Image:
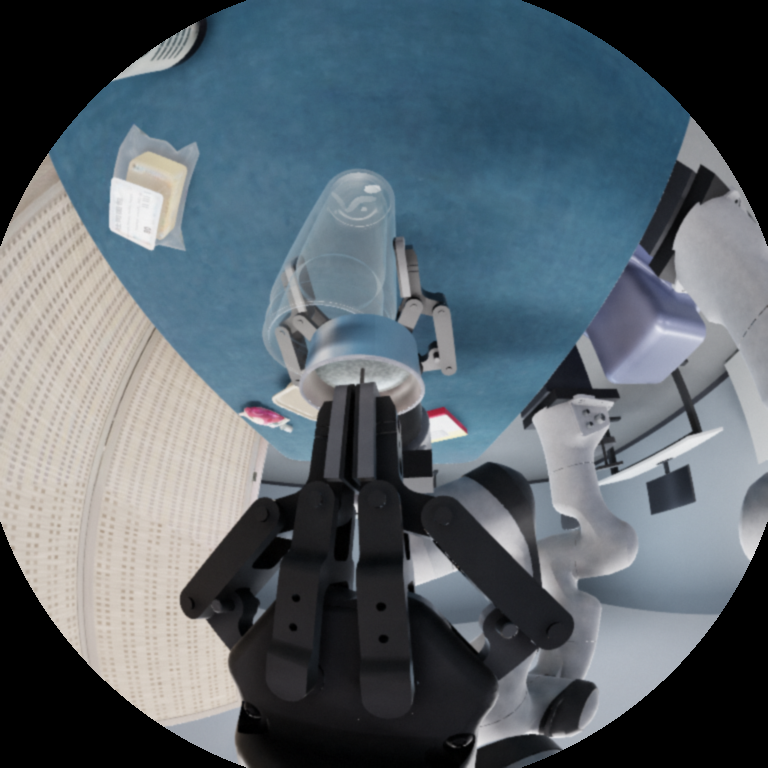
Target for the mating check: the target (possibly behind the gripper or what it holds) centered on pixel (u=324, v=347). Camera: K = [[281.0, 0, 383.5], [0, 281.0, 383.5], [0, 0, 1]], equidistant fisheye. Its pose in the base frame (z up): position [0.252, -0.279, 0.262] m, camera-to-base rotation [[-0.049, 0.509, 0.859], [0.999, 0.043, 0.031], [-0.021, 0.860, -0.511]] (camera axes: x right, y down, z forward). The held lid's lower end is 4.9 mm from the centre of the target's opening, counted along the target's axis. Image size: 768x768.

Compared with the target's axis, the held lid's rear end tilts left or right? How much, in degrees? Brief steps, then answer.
Leading end at (363, 351)
10 mm back along its center line: (362, 370)
If it were straight, that would be at (361, 370)
The difference has a component of 0.7 px right
At about 2.35 px/mm, that's 0.7 / 2.35 = 0.3 mm
Its rear end leans asin(0.3 / 10) = 2° that way, so its leading end points left
So: Right, 2°

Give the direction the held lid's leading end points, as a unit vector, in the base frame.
[0.01, -0.03, -1.00]

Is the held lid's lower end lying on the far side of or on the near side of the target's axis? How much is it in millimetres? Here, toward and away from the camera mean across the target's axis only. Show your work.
Leading end at (363, 351), target at (324, 347)
Gap along the axis ≈ 4.9 mm
Pushed straight in, it lands at (364, 343)
Its miss has a component of 9.5 px to the near side
Scale that way ≈ 1.33 px/mm
Offset = 9.5 / 1.33 = 7.1 mm
So: Near side, 7.1 mm

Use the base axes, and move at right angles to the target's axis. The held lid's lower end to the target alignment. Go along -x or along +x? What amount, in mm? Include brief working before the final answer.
Move right ≈ -17.8 mm, along [0.15, 0.99, 0.00]
Move to the far side ≈ 7.1 mm, along [0.99, -0.15, 0.00]
x: -17.8 × 0.15 + 7.1 × 0.99 = 4.4 mm
So: +x, 4.4 mm

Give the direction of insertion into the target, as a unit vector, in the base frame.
[0.00, 0.00, -1.00]

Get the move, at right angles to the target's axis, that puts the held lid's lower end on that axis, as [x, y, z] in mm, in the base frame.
[4.4, -18.6, 0.0]
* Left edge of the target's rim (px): (269, 341)
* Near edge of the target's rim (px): (326, 306)
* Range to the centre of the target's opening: 13.3 cm
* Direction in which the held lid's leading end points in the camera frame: [-0.01, -0.86, 0.52]
